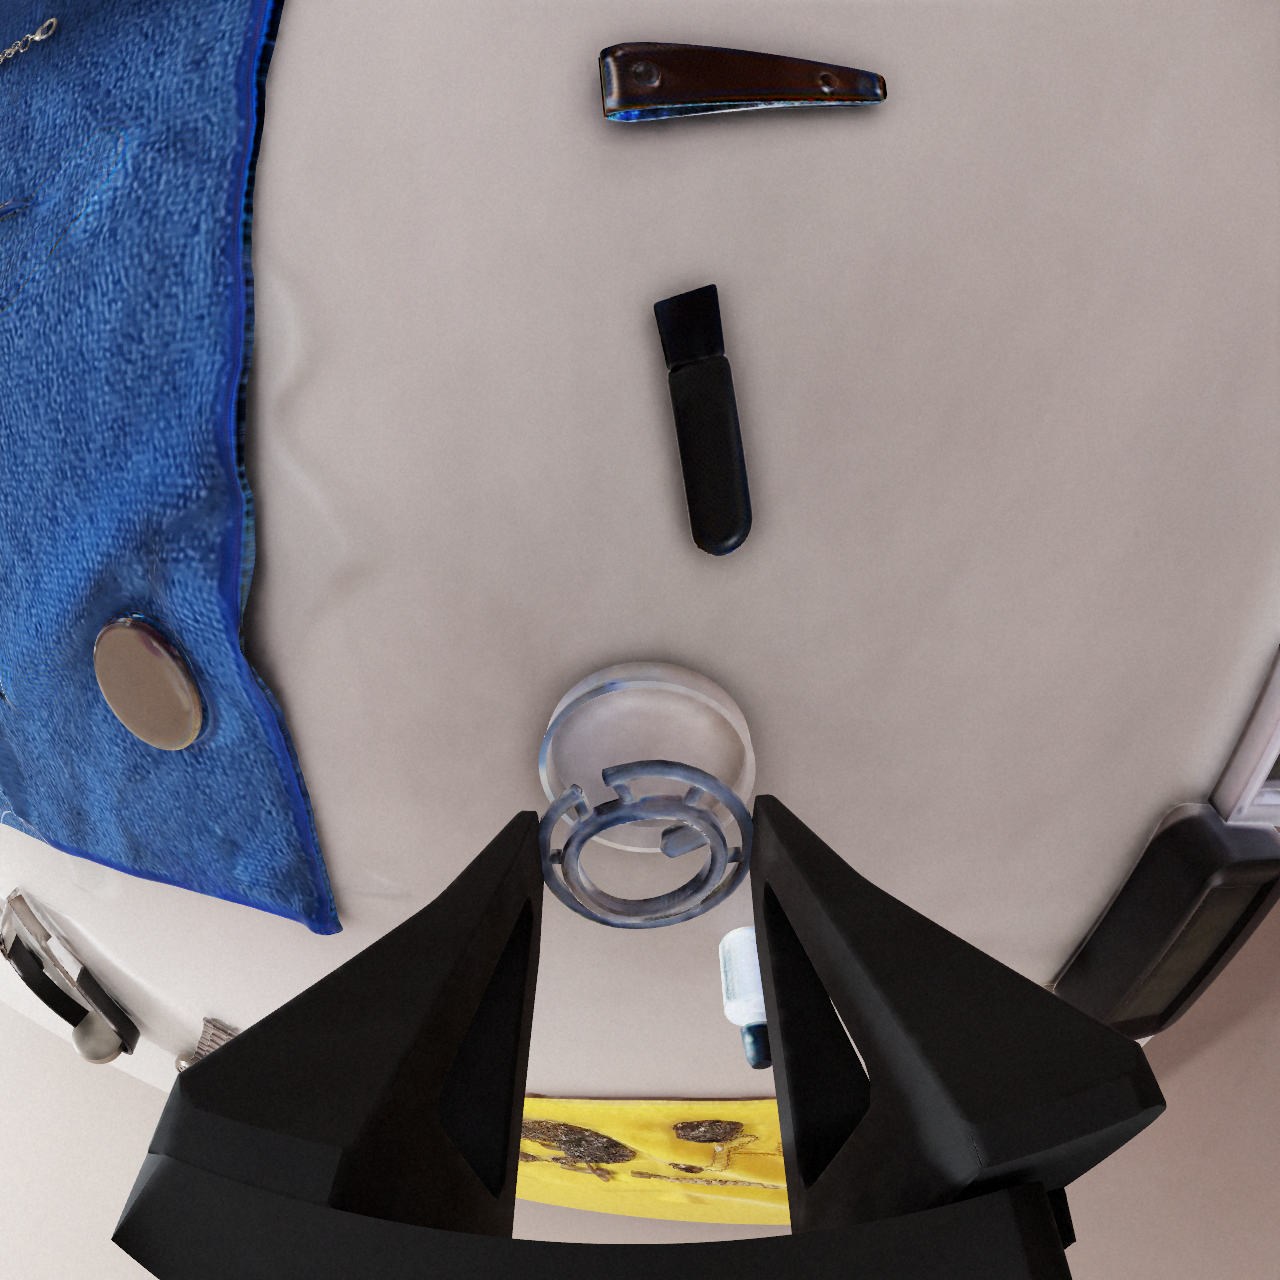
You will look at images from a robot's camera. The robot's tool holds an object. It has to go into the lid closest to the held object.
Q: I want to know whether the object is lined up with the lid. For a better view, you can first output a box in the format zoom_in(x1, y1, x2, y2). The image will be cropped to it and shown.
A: zoom_in(410, 500, 870, 960)
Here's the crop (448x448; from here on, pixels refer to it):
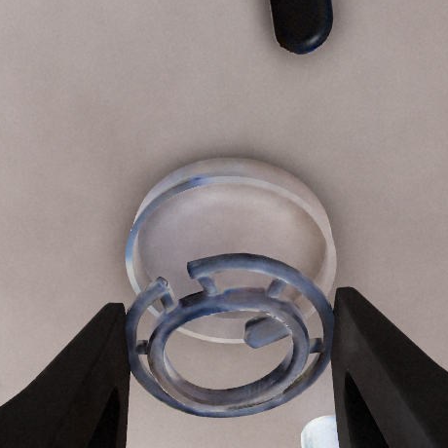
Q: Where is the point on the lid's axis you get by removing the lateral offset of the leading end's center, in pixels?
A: x=224, y=365
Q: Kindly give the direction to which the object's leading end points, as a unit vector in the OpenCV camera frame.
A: [-0.01, -0.42, 0.91]
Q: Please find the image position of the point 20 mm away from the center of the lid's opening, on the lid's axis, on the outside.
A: x=226, y=328
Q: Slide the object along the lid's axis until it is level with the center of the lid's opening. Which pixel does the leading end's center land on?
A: x=231, y=242
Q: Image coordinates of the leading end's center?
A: x=225, y=339
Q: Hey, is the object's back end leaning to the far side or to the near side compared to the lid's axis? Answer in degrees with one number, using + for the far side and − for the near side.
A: -1
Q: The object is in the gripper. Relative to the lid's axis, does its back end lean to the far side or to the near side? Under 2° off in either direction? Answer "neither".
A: neither
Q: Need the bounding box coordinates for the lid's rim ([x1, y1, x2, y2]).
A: [132, 182, 329, 339]
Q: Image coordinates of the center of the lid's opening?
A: x=230, y=267
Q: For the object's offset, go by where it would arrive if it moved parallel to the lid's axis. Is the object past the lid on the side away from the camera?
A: No
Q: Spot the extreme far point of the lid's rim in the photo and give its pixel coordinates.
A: x=226, y=339
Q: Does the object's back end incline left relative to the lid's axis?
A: no
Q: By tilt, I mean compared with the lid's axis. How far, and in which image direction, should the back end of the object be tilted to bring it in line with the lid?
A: 3° to the left
